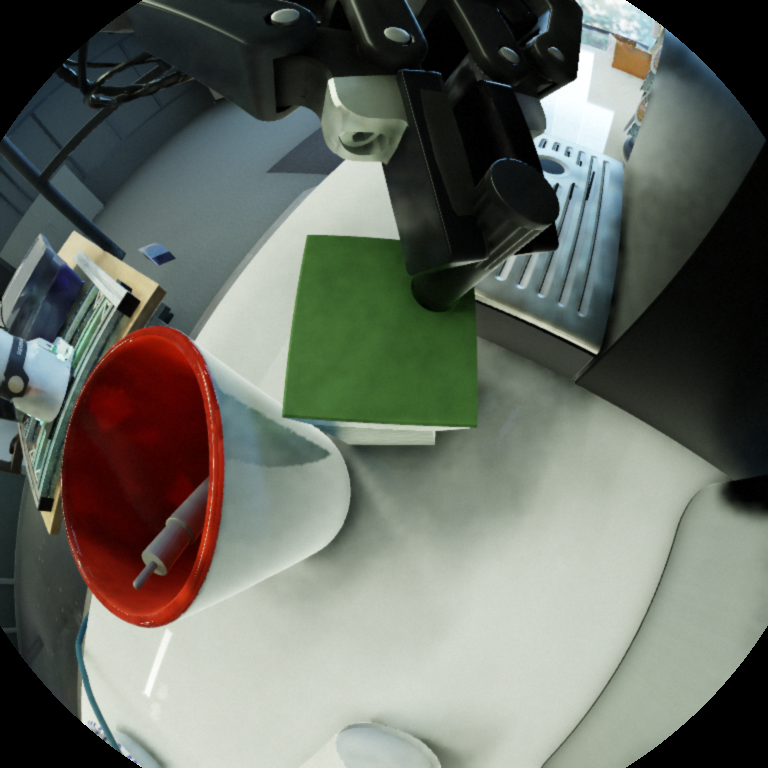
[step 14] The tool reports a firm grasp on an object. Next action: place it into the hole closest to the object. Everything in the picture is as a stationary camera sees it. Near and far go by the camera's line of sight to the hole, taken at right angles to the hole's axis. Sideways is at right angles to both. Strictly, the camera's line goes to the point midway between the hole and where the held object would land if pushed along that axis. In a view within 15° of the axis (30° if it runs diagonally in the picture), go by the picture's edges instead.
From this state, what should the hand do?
Swing the object's back end 7° left, pivoting on its leading end. Then slide it straight in.
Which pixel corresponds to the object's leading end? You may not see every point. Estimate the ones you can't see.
x=437, y=285
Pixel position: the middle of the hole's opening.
x=436, y=288
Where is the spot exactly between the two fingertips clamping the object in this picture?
x=477, y=261
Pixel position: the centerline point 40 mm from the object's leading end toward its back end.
x=520, y=195
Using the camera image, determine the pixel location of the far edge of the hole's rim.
x=446, y=270
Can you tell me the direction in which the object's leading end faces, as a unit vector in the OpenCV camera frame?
[-0.18, 0.07, 0.98]
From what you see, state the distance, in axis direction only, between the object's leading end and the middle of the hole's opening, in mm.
1.6 mm
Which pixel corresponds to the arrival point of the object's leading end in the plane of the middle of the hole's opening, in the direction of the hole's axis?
x=435, y=287
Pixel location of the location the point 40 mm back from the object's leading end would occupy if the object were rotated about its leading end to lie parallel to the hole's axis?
x=495, y=173
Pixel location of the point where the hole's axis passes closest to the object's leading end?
x=437, y=286
